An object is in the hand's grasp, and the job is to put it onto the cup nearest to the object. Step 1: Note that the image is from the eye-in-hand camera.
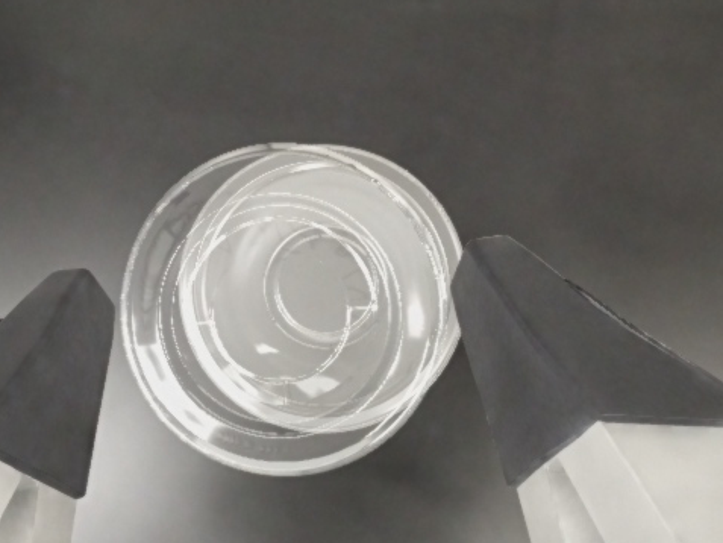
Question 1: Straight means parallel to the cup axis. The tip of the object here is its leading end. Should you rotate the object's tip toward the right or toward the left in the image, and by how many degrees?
Toward the right, 3.3°
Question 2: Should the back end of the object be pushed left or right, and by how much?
Left, 3.3°
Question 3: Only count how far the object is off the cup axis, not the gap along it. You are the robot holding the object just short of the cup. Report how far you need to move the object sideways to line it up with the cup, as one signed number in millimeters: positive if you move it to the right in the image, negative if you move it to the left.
+5 mm
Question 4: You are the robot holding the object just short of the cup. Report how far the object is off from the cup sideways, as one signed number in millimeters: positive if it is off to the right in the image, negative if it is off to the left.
-5 mm
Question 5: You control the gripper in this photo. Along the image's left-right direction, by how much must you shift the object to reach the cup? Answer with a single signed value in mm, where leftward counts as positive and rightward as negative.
-5 mm
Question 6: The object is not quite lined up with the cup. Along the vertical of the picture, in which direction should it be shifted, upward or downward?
Upward
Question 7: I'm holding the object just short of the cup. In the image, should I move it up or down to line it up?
up
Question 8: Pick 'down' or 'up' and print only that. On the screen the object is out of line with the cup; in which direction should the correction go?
up
